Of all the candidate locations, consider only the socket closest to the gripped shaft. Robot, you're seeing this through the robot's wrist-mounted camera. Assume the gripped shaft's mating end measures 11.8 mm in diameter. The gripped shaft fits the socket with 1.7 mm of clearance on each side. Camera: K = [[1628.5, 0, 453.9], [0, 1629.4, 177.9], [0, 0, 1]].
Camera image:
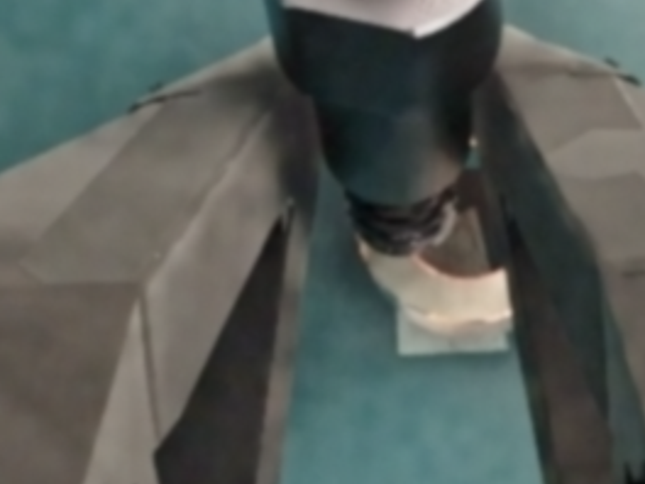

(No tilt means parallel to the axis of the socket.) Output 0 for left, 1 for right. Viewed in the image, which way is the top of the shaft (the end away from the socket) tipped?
1

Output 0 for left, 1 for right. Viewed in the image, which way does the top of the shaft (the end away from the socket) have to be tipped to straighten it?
0

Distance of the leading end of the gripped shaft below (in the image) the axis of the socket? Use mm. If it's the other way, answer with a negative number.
+1.1

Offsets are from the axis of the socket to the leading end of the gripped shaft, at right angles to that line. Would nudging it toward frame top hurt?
No

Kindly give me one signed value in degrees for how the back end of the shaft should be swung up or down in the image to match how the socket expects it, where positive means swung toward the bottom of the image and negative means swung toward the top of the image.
+10°

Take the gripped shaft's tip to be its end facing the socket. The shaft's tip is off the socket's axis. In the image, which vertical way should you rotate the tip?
Up

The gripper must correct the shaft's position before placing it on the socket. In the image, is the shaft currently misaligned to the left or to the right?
To the left

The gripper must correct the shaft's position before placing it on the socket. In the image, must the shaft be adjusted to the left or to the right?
To the right
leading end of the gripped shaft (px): (403, 213)
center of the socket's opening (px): (467, 210)
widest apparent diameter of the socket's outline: 139 px
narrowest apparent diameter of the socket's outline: 134 px
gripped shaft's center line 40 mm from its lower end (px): (388, 27)
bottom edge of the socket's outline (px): (467, 279)
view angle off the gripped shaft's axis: 24 deg
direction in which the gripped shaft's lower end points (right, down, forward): [0.00, 0.42, 0.91]
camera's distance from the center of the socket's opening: 18.0 cm

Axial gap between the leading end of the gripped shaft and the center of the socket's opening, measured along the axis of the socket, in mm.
Unclear from nearly end-on: roughly 0 to 12 mm. A side view would help.
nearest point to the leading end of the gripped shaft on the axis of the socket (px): (466, 203)
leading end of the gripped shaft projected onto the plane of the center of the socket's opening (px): (406, 221)
